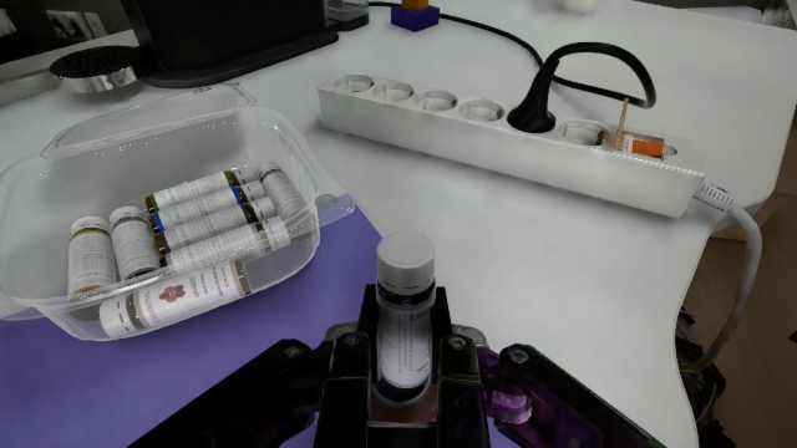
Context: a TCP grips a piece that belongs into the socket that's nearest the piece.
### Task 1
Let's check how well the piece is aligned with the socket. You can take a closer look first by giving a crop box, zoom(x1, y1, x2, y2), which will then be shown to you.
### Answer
zoom(310, 228, 530, 448)
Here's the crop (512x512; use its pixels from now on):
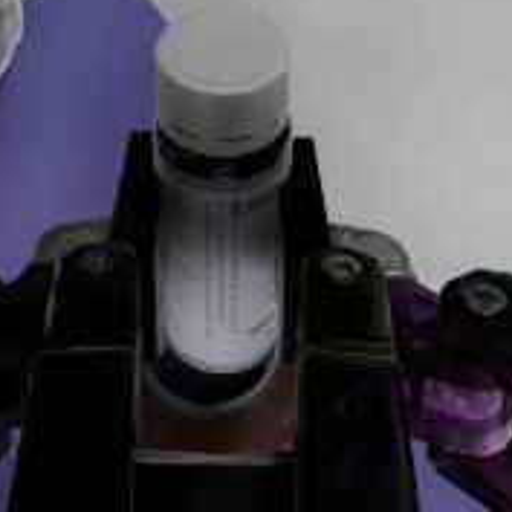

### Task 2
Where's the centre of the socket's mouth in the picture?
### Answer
(210, 338)

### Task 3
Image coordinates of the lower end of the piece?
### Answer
(221, 331)

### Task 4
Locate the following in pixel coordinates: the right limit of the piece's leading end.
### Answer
(278, 331)

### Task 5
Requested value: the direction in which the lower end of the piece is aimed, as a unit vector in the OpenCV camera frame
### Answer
[0.01, 0.80, 0.61]

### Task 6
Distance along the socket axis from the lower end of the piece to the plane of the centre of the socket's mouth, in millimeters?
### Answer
2.2 mm

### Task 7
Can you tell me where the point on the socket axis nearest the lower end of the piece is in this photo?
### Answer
(210, 333)

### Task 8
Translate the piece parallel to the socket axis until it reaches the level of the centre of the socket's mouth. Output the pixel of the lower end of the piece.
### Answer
(221, 336)

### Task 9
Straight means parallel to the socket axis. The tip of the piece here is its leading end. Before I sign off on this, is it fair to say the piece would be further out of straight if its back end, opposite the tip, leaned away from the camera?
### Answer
Yes

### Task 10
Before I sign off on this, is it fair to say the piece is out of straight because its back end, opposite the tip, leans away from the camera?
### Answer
Yes

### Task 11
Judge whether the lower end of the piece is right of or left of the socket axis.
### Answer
right

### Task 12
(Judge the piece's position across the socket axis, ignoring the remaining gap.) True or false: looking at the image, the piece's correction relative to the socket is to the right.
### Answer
False
